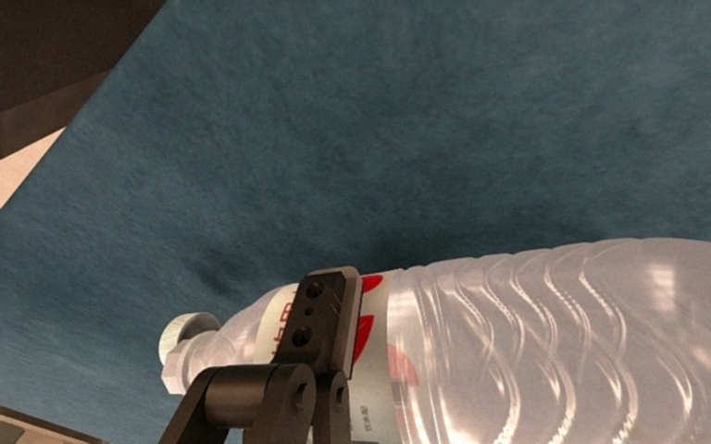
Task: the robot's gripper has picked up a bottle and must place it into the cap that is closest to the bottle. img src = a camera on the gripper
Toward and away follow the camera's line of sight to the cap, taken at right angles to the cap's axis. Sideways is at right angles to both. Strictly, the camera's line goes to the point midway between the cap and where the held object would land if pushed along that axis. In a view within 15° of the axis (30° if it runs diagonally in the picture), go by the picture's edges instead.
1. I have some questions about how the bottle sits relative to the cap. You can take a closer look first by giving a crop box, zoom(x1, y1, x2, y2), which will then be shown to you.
zoom(80, 234, 290, 444)
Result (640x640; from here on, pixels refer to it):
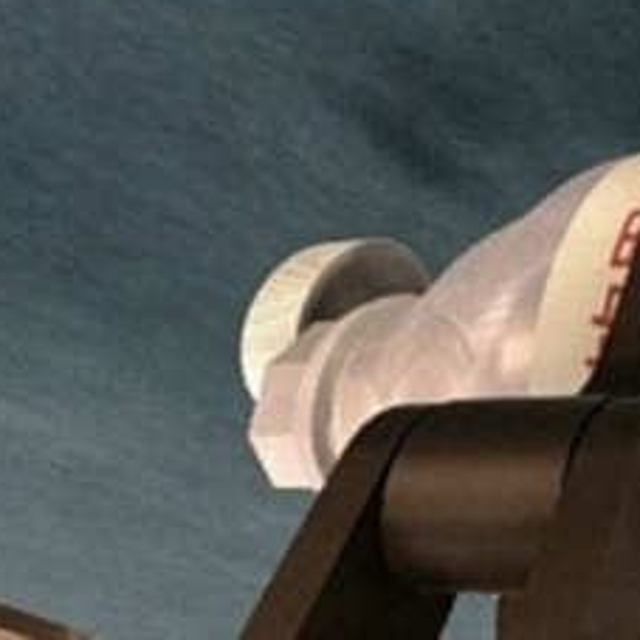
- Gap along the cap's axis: 2.3 mm
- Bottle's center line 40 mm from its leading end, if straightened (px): (516, 403)
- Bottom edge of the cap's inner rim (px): (356, 412)
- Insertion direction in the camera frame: [-0.94, 0.15, 0.32]
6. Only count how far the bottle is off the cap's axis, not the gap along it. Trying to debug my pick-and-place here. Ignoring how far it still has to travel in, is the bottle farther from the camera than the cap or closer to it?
Closer
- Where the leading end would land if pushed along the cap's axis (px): (310, 403)
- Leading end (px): (320, 403)
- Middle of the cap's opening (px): (370, 328)
